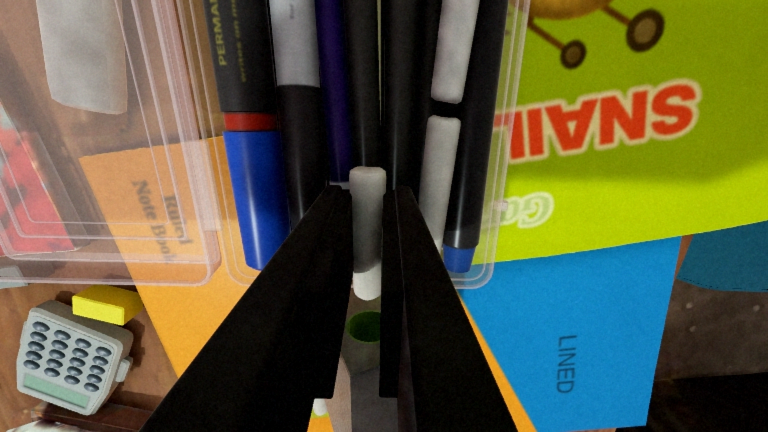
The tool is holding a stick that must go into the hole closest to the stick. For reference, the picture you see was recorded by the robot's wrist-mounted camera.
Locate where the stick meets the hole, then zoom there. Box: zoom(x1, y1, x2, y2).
zoom(260, 170, 490, 400)
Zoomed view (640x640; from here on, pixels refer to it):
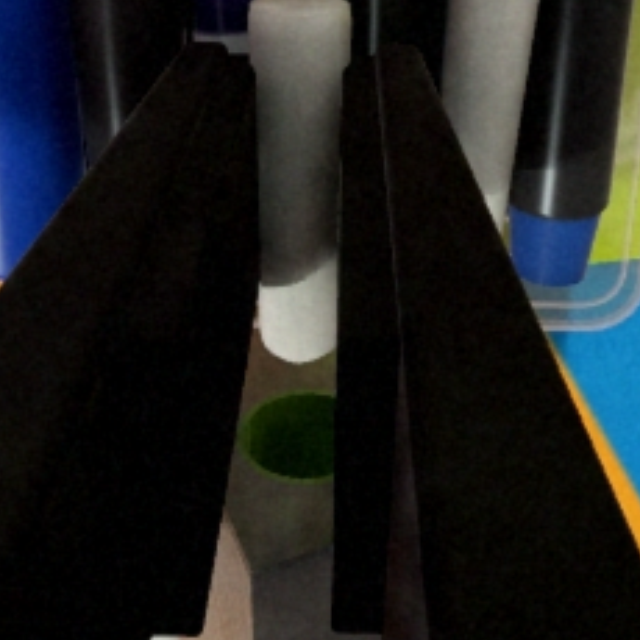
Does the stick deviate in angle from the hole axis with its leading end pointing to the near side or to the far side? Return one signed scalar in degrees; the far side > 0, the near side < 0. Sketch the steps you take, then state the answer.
If it were straight, the stick would be seen about 57° from end-on
It's seen about 53° from end-on
Its tail end leans 57 - 53 = 4° to the near side, so its leading end points to the far side
=> 4
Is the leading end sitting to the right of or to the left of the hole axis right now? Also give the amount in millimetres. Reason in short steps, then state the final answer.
Leading end at [301, 341], hole at [307, 432]
Gap along the axis ≈ 11.1 mm
Pushed straight in, it lands at [301, 430]
Its miss has a component of 5.4 px left
Scale that way ≈ 9.21 px/mm
Offset = 5.4 / 9.21 = 0.6 mm
=> left, 0.6 mm
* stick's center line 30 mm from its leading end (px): [300, 67]
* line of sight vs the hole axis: 51 deg
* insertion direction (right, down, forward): [-0.01, 0.95, 0.31]
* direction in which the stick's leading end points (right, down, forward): [-0.02, 0.93, 0.37]
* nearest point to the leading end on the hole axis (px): [306, 343]
